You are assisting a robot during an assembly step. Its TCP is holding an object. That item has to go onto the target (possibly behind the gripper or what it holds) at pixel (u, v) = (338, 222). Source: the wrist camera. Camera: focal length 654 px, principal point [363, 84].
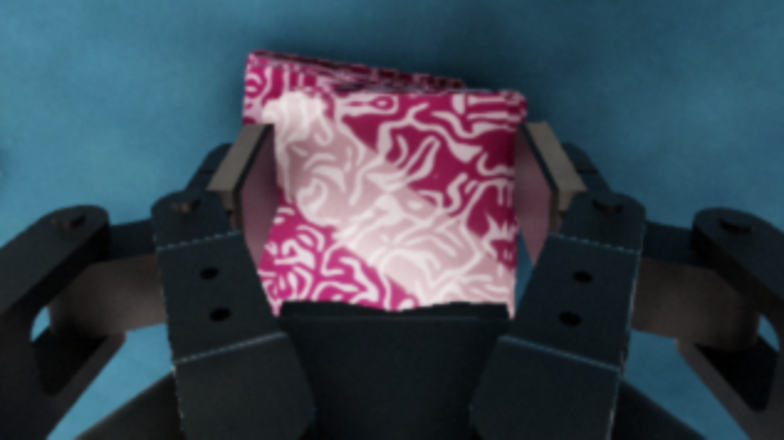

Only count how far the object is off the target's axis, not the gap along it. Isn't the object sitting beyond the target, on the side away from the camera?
No
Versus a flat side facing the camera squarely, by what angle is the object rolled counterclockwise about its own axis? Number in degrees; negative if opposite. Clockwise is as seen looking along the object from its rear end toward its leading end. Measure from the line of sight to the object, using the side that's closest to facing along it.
-2
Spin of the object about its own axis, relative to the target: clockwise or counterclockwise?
Counterclockwise
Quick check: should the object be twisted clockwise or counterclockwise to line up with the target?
clockwise
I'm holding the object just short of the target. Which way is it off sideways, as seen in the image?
Right.
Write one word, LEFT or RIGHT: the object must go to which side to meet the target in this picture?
LEFT
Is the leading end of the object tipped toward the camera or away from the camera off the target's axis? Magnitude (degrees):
Away, 16°
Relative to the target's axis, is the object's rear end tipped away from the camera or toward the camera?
Toward
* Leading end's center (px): [399, 257]
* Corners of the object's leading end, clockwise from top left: [281, 85], [526, 89], [507, 411], [289, 403]
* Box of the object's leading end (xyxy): [281, 85, 526, 411]
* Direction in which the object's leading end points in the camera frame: [0.05, -0.22, 0.97]
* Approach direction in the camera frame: [0.10, -0.47, 0.88]
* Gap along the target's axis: 13 mm
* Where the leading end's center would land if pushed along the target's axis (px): [402, 223]
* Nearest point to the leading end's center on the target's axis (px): [331, 255]
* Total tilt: 16°
